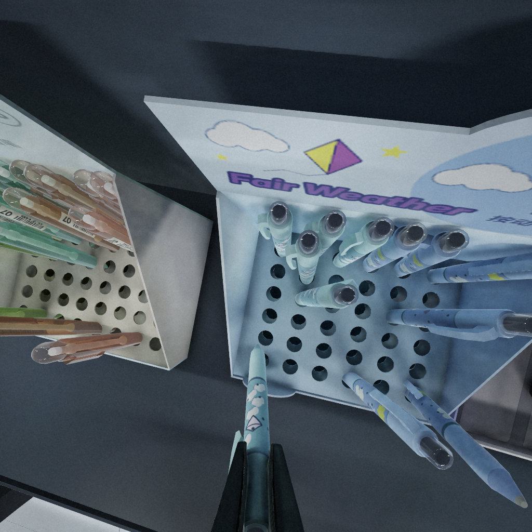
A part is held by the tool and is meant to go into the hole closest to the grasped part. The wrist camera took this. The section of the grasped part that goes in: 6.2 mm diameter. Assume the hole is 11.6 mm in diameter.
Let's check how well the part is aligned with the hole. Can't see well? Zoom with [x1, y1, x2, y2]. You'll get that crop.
[200, 300, 300, 400]
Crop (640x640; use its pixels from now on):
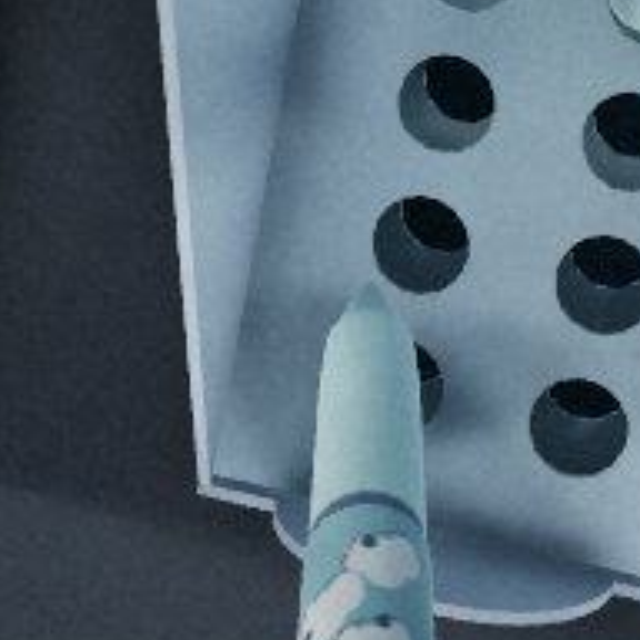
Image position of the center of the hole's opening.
[420, 245]
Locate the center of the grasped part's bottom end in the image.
[370, 291]
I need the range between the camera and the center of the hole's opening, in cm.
23.4 cm
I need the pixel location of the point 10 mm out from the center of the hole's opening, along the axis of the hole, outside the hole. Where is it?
[406, 264]
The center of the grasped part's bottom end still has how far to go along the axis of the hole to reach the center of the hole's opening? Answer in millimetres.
10.9 mm
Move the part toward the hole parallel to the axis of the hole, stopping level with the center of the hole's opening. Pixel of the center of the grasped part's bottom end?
[387, 269]
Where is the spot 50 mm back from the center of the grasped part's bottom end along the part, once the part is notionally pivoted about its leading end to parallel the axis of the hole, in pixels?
[264, 428]
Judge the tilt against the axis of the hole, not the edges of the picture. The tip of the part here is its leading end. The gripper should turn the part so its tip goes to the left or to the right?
So the tip goes to the right.
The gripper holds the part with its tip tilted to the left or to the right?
The tip is tilted to the left.
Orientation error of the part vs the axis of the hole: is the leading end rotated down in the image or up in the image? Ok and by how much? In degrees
Up, 11.8 degrees
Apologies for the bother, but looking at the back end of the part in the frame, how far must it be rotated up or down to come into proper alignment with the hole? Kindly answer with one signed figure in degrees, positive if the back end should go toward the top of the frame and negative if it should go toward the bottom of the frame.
+11.8°
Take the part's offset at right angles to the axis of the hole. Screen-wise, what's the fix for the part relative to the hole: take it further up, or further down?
Take it further up on the screen.
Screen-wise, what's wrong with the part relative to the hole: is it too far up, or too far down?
It's too far down on the screen.
